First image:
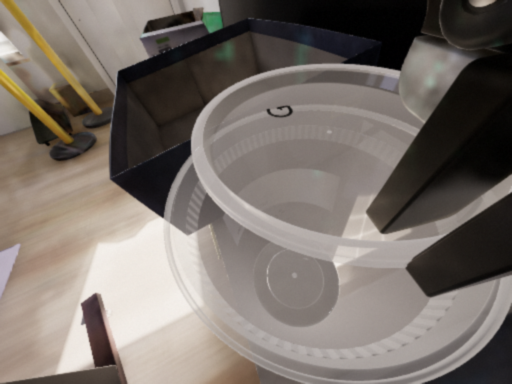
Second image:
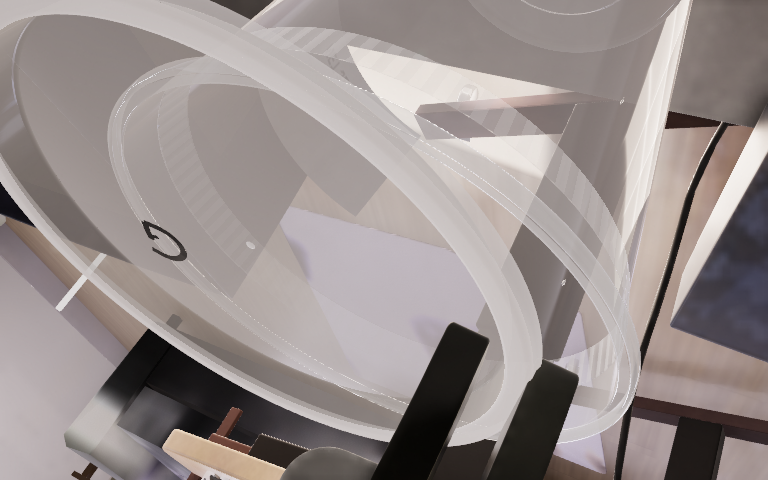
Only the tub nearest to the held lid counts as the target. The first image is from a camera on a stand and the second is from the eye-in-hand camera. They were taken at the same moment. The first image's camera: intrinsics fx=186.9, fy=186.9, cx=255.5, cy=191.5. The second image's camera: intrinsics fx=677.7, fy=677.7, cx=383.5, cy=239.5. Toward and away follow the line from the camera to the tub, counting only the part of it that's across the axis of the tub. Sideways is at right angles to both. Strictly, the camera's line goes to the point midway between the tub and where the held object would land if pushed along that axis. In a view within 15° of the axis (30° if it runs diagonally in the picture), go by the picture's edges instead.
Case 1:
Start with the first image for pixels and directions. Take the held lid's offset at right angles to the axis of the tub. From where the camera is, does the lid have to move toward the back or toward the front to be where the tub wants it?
front
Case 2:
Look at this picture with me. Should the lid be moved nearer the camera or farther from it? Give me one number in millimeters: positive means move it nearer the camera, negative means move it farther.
+23.2 mm
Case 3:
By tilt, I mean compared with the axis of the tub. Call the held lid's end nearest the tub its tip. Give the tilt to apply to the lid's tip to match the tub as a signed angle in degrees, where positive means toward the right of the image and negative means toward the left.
+3°
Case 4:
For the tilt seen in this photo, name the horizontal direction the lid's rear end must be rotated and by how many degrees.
Left, 3°
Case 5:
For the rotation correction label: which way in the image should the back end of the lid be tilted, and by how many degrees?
Left, 3°
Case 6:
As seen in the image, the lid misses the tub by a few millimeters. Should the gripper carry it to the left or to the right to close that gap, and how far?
To the left, 5.4 mm
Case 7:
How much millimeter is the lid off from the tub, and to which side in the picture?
5.4 mm to the right
